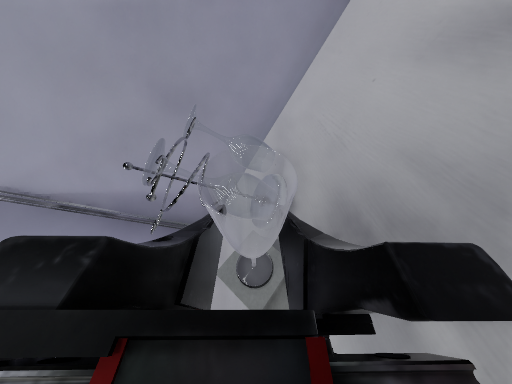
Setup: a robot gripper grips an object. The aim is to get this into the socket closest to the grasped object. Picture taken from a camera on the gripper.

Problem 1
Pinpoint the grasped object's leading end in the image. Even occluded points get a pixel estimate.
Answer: [254, 265]
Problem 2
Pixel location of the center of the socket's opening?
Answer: [254, 266]
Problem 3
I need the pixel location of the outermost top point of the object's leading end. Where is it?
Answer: [254, 247]
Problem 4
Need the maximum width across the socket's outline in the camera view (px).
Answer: 41 px
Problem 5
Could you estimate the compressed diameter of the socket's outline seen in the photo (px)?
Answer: 37 px
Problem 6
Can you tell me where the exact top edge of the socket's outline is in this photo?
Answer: [254, 247]
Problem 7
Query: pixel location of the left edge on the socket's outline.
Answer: [236, 266]
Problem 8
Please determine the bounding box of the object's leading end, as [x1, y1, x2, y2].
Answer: [236, 247, 272, 286]
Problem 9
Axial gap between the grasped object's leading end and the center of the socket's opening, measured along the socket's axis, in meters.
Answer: Can't tell exactly from nearly end-on: probably 0.0000 to 0.0250 m. A look from the side would settle it.
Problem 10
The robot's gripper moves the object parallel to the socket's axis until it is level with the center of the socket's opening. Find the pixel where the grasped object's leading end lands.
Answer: [254, 265]
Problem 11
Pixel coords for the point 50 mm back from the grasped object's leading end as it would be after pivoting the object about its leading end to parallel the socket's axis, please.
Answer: [253, 259]
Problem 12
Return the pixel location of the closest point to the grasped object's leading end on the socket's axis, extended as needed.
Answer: [254, 266]
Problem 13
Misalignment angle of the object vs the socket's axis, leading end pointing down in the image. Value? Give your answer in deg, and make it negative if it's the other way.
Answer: 4
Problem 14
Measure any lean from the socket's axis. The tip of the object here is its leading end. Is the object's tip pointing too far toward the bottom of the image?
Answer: Yes
